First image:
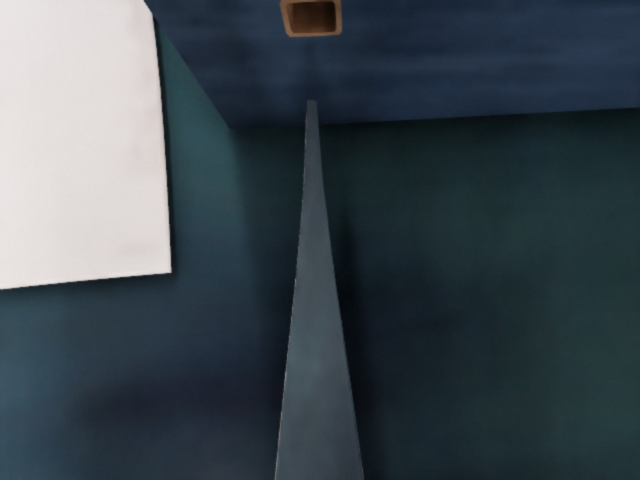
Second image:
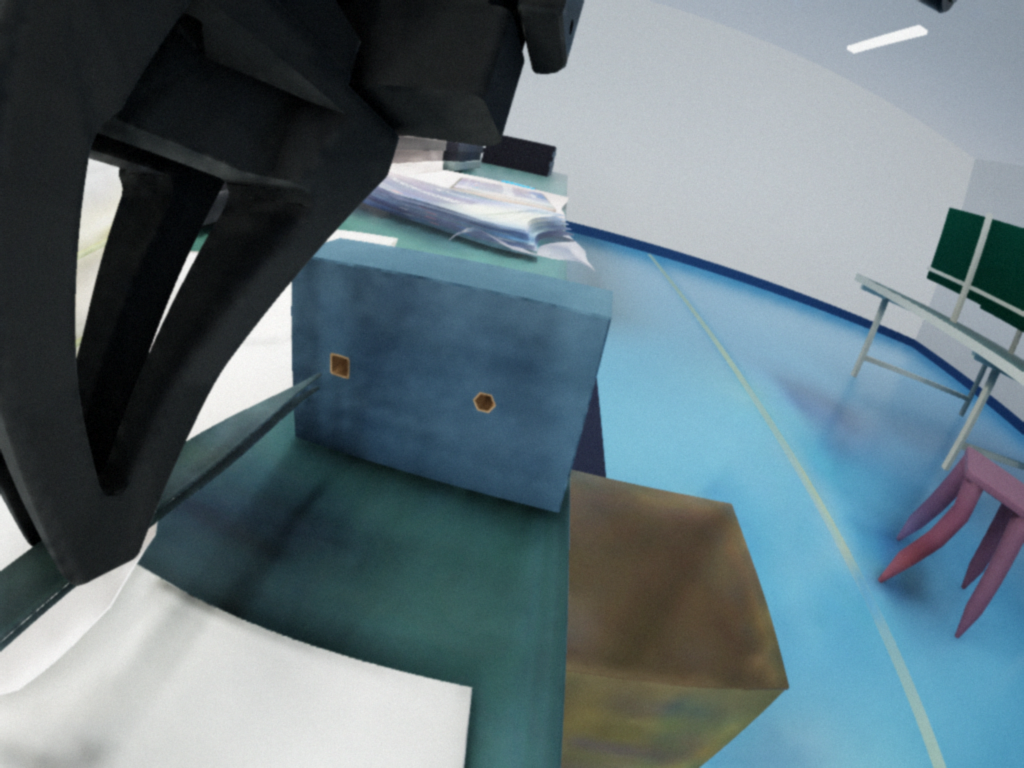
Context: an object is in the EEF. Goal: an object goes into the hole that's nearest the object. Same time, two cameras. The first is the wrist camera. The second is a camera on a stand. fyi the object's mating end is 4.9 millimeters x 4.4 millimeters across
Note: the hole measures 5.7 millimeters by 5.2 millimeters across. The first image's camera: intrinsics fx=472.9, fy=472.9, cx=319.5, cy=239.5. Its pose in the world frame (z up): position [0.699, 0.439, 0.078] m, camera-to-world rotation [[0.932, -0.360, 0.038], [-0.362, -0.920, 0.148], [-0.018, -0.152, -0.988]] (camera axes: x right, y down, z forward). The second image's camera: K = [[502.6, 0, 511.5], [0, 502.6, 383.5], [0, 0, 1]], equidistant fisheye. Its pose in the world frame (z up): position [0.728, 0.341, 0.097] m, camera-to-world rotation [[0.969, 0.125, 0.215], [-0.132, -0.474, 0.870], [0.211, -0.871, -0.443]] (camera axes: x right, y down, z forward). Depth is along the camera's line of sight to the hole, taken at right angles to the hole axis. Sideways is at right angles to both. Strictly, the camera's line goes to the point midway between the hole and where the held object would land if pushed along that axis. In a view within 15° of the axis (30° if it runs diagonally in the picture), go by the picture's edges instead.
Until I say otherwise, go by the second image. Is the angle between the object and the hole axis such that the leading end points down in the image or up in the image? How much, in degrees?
3.9° down
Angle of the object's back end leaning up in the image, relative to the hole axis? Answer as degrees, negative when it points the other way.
3.9
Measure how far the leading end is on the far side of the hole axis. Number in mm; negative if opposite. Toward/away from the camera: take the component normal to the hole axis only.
0
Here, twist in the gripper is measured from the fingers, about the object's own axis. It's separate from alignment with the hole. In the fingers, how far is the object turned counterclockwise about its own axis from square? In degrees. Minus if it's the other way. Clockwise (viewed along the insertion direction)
-5.7
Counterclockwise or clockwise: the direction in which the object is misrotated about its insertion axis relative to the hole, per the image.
clockwise
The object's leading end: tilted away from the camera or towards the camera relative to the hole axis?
Away
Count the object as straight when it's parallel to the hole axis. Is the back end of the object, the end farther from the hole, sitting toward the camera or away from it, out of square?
Toward the camera
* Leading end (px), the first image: (311, 111)
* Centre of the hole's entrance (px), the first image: (312, 18)
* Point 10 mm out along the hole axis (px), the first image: (314, 104)
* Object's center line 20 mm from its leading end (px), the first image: (314, 298)
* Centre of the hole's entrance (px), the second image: (339, 365)
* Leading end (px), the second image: (319, 381)
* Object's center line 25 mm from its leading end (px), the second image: (264, 416)
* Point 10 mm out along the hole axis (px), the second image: (321, 379)
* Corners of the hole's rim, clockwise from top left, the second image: (332, 354), (347, 358), (347, 376), (331, 372)
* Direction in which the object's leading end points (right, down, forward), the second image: [0.19, -0.32, 0.93]
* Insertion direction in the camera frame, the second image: [0.20, -0.41, 0.89]
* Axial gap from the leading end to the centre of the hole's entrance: 11 mm
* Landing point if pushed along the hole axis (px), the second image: (338, 366)
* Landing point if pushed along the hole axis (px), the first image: (308, 19)
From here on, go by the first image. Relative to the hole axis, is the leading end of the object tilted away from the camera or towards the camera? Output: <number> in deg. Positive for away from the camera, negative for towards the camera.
5.4
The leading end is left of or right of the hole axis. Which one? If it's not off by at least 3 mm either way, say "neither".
neither
